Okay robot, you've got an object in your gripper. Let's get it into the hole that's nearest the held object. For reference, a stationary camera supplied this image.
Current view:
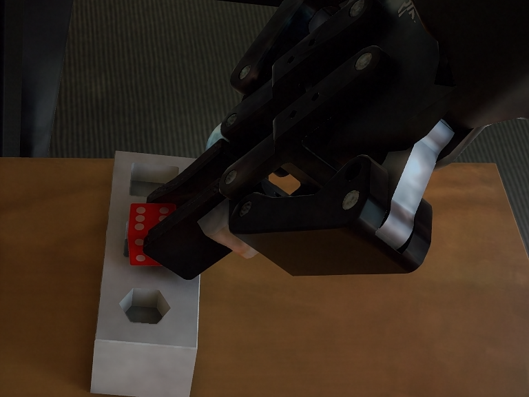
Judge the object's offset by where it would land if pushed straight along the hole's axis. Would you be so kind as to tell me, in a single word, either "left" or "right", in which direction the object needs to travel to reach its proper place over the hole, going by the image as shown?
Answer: left
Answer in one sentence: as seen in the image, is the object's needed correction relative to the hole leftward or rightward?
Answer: Its needed correction is leftward.
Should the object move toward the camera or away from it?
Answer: away
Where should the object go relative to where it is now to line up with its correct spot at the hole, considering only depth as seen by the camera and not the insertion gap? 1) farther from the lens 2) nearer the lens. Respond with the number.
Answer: 1
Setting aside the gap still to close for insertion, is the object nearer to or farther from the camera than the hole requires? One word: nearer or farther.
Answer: nearer
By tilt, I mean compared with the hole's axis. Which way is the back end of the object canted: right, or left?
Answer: It's canted left.
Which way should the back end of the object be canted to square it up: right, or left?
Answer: It should be canted right.
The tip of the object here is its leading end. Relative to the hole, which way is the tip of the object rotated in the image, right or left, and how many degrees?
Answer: Right, 7.2 degrees
